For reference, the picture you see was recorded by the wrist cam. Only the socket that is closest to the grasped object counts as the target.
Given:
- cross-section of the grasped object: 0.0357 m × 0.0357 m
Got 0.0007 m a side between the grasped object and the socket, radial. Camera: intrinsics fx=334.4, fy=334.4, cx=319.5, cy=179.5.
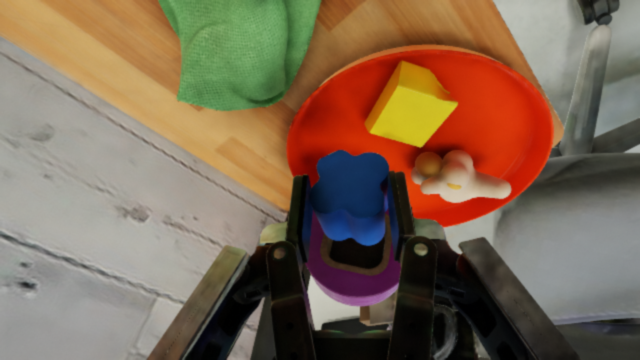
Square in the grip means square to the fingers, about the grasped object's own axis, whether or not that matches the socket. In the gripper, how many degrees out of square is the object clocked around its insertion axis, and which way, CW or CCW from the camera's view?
12° CW
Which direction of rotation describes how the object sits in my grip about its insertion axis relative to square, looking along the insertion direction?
Clockwise
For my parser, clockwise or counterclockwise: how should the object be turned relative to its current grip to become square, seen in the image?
counterclockwise
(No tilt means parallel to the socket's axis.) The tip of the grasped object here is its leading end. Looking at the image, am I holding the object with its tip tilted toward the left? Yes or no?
No
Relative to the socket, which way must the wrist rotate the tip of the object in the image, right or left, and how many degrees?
Left, 4 degrees
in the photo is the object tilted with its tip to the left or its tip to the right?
right
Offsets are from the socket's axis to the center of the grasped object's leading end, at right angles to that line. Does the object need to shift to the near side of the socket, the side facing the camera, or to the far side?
near
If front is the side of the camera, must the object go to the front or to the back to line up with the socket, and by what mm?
To the front, 3.6 mm.
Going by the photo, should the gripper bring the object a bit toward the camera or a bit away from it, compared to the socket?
A bit toward the camera, 3.6 mm.
